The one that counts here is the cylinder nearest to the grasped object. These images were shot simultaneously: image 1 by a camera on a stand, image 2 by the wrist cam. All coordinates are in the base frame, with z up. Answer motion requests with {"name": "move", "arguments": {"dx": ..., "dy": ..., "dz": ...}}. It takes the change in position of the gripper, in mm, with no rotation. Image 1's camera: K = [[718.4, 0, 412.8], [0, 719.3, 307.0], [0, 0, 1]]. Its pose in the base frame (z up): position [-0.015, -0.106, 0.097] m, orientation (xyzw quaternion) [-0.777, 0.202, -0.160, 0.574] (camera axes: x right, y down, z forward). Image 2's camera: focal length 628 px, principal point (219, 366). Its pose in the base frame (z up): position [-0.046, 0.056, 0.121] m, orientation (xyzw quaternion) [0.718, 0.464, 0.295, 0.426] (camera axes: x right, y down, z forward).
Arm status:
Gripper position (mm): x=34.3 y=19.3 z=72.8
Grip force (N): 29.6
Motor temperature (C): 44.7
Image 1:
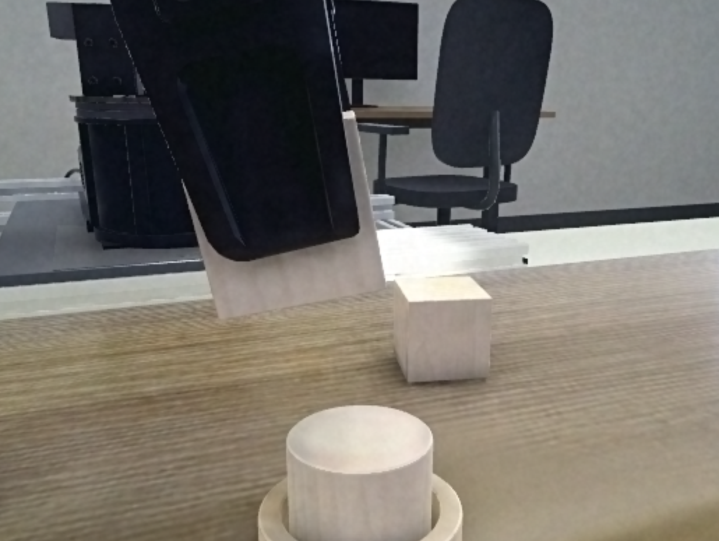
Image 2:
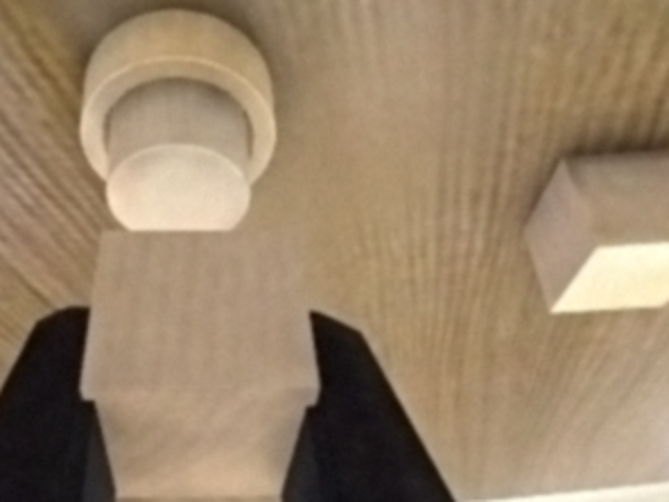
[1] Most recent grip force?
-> 29.6 N

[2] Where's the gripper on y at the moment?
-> 19.3 mm

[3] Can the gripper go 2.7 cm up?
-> {"name": "move", "arguments": {"dx": 0.0, "dy": 0.0, "dz": 27.0}}

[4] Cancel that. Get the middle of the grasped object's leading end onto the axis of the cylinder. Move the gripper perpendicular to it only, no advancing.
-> {"name": "move", "arguments": {"dx": 7.3, "dy": -7.7, "dz": 0.0}}
